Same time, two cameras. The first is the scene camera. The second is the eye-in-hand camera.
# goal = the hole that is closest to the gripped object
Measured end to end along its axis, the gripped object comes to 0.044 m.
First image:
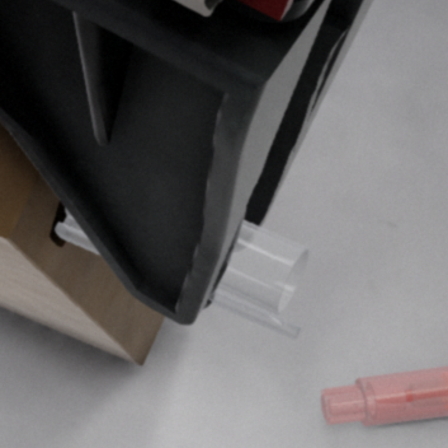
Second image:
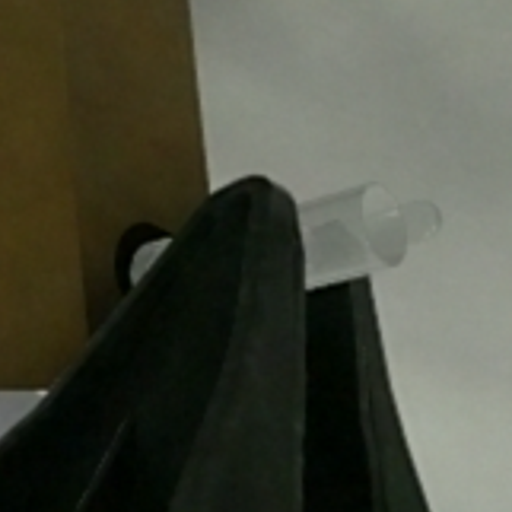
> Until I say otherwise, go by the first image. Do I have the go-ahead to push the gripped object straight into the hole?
No. Tilt the gripped object's rear end 4° toward the top of the picture and 3° toward the viewer, pivoting on its leading end. Shift the gripped object 2 mm away from the viewer. Then push it straight in.
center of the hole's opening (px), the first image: [77, 195]
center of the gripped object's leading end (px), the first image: [77, 195]
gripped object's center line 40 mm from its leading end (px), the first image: [291, 291]
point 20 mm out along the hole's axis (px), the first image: [181, 234]
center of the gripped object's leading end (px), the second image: [165, 280]
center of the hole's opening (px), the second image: [158, 269]
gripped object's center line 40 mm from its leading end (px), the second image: [393, 223]
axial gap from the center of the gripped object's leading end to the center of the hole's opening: 1 mm
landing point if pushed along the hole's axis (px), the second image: [161, 281]
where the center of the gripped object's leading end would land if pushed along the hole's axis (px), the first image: [73, 193]

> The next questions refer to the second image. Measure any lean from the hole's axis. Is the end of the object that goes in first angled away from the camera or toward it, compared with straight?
toward

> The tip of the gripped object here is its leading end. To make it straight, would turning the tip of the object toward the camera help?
No
